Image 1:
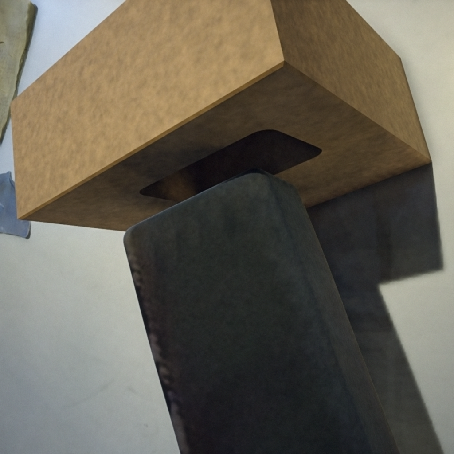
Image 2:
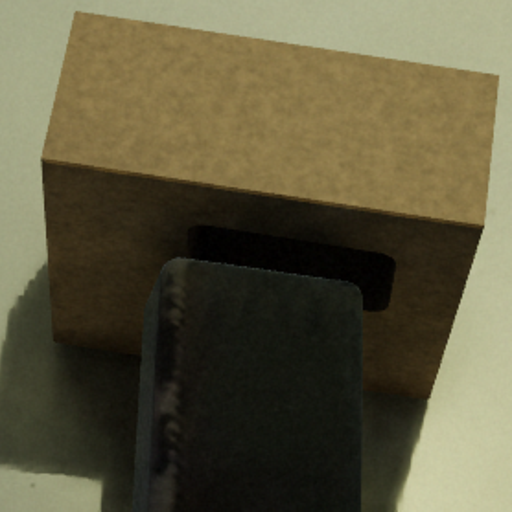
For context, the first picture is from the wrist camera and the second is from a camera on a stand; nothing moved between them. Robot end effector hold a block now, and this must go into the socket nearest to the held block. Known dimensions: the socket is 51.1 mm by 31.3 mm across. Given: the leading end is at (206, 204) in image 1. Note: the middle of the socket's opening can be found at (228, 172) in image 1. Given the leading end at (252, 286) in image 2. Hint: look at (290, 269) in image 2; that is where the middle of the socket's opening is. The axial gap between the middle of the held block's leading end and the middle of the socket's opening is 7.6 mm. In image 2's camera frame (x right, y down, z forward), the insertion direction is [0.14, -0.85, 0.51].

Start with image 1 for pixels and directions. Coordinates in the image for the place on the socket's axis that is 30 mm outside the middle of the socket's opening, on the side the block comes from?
(246, 270)
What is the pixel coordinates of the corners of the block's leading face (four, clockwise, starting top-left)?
(119, 229), (253, 159), (290, 180), (171, 237)
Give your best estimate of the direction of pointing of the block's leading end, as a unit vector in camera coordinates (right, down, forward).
[-0.30, -0.92, 0.27]
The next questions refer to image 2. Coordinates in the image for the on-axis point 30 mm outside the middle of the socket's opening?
(273, 380)
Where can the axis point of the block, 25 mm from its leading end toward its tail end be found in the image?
(249, 384)
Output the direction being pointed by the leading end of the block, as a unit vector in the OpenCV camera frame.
[0.02, -0.90, 0.44]
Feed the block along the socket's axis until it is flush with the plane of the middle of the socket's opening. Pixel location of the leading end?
(257, 259)
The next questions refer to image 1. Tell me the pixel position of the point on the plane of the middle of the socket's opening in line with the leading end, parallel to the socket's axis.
(202, 181)
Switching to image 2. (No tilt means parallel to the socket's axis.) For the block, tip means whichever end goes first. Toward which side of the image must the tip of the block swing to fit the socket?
Right
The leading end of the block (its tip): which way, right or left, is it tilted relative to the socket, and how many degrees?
Left, 7°
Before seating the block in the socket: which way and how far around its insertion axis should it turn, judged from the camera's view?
counterclockwise 11°
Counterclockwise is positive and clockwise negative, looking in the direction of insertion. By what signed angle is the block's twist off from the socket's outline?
-11°
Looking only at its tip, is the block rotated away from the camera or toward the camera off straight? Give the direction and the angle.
Toward the camera, 4°
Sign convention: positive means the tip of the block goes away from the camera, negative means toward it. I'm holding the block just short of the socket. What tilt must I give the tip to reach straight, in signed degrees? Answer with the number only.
4
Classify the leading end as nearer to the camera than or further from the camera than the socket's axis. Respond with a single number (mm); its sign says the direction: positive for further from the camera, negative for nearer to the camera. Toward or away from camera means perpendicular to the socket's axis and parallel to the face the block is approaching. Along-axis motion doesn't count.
-3
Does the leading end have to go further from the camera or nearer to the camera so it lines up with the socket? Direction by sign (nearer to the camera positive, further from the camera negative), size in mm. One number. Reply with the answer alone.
-3
